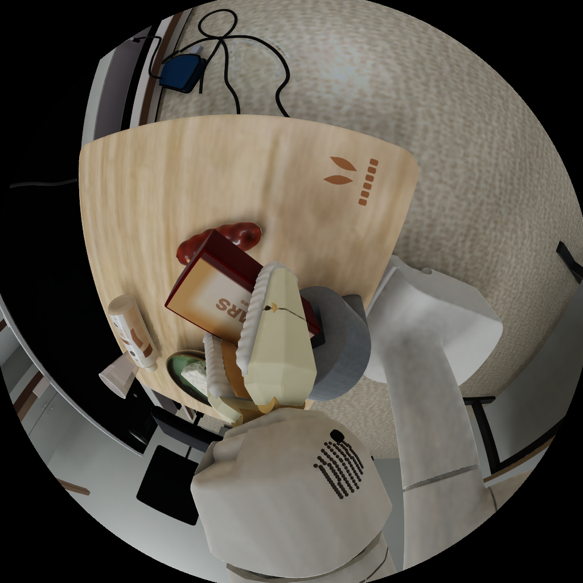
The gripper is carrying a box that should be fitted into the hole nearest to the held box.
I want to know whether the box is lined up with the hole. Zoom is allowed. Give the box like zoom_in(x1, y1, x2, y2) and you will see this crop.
zoom_in(130, 230, 370, 470)
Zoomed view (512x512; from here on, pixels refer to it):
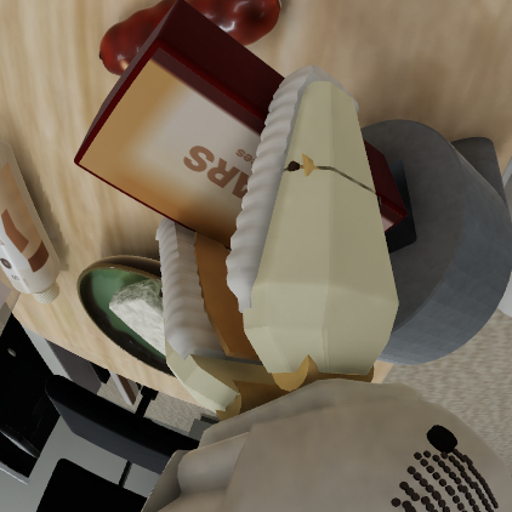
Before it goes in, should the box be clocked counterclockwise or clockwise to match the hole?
clockwise
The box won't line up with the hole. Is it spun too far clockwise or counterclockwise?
It's spun 12° too far counterclockwise.
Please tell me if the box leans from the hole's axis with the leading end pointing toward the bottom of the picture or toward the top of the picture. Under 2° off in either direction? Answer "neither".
neither
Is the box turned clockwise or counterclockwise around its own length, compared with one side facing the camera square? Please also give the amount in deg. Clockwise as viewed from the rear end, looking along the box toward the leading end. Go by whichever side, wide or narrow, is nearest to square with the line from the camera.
Clockwise, 31°
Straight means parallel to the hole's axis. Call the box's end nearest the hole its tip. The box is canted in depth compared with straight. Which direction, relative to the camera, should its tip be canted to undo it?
Away from the camera
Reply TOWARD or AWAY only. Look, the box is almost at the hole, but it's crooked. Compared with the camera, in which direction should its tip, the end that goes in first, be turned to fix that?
AWAY
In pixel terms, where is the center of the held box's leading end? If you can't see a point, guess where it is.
(348,222)
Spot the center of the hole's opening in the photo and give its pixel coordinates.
(353,225)
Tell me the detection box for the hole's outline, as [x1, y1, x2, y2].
[305, 158, 417, 288]
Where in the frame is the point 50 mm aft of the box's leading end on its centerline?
(265,170)
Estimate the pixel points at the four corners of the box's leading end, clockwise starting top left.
(301,226), (385,154), (410,215), (310,290)
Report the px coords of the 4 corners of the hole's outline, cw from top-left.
(305,211), (402,158), (417,241), (306,288)
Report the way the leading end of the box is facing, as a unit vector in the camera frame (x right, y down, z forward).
[0.69, 0.53, 0.50]
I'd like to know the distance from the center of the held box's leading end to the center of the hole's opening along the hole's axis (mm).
3 mm
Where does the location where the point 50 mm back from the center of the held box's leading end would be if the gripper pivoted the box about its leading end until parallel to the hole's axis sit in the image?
(269,173)
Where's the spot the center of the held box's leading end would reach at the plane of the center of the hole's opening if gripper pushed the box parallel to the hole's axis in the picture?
(353,224)
